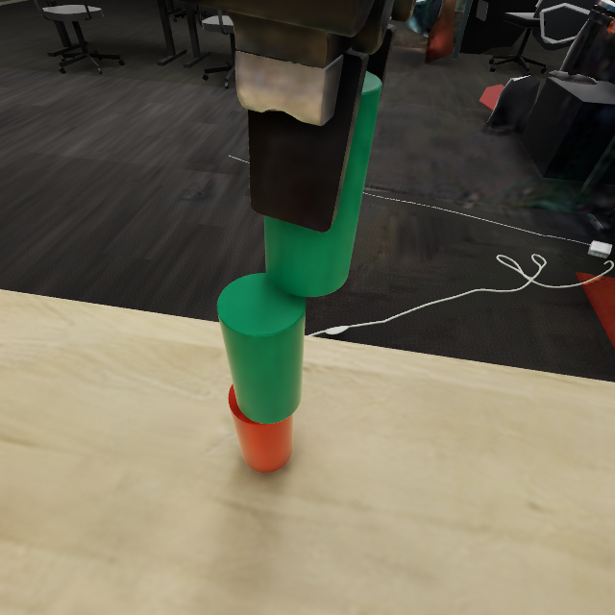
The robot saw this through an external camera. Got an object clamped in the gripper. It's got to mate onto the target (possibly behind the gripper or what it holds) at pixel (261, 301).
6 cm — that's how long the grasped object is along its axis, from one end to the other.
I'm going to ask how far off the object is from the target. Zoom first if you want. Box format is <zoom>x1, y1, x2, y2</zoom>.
<zoom>170, 120, 430, 380</zoom>
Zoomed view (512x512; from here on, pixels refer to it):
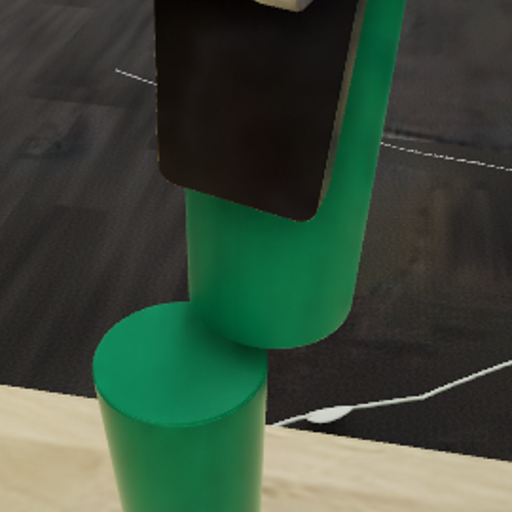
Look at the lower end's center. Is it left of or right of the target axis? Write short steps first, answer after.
Lower end at (270, 294), target at (180, 357)
Gap along the axis ≈ 1.9 mm
Pushed straight on, it lands at (270, 302)
Its miss has a component of 90.6 px right
Scale that way ≈ 5.71 px/mm
Offset = 90.6 / 5.71 = 15.9 mm
Final answer: Right
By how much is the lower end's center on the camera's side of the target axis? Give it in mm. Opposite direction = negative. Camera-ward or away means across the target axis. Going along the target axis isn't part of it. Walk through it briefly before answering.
Lower end at (270, 294), target at (180, 357)
Gap along the axis ≈ 1.9 mm
Pushed straight on, it lands at (270, 302)
Its miss has a component of 54.2 px away from the camera
Scale that way ≈ 3.91 px/mm
Offset = 54.2 / 3.91 = 13.9 mm
Final answer: -13.9
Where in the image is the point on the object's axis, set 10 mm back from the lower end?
(273, 248)
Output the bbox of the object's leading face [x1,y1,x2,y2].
[189, 245, 351, 351]
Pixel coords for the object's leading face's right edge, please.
(350, 294)
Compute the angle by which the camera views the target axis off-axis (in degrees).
45
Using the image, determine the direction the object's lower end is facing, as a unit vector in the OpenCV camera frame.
[-0.06, 0.69, 0.72]
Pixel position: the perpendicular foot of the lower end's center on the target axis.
(179, 349)
